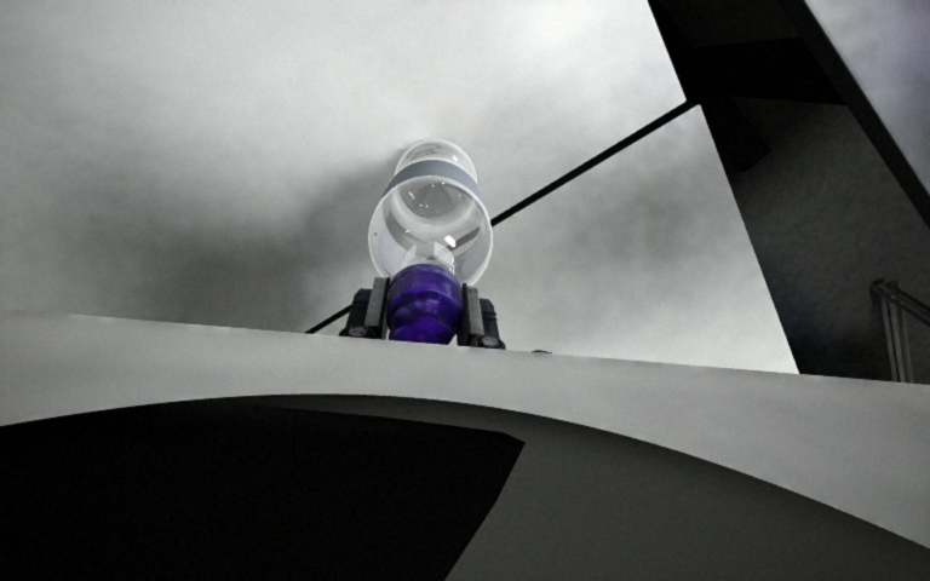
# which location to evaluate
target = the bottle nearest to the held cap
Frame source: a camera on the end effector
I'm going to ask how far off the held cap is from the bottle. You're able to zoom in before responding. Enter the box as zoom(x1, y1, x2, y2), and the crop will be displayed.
zoom(360, 220, 510, 370)
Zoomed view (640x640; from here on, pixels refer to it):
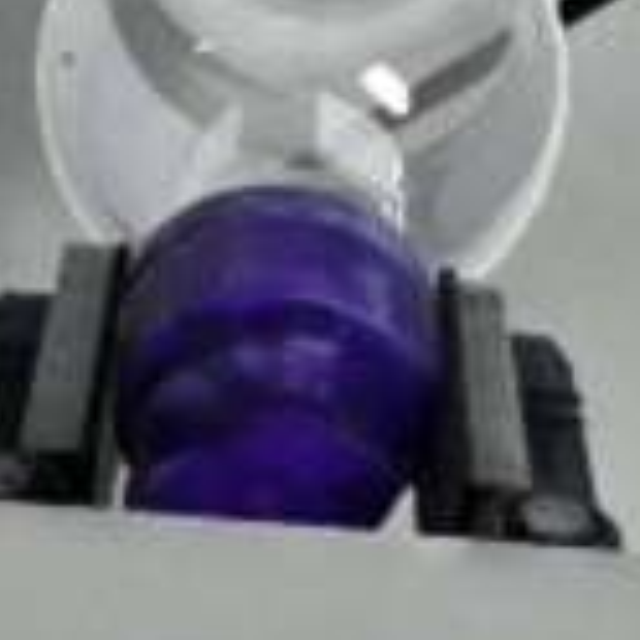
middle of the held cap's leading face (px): [280, 317]
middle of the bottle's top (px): [287, 255]
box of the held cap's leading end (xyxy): [120, 181, 440, 441]
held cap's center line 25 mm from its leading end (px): [271, 486]
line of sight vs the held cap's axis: 37 degrees
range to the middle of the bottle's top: 22.6 cm
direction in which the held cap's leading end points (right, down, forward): [-0.03, -0.60, 0.80]
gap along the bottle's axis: 25.2 mm
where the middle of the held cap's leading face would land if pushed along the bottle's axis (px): [289, 219]
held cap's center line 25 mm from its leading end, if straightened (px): [270, 440]
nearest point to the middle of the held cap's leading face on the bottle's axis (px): [278, 357]
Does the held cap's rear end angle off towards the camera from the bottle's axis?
no
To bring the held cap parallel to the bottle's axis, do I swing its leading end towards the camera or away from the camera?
away
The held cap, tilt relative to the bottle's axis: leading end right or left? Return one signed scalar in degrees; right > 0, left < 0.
-1
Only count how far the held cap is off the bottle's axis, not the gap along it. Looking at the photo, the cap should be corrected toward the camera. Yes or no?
No
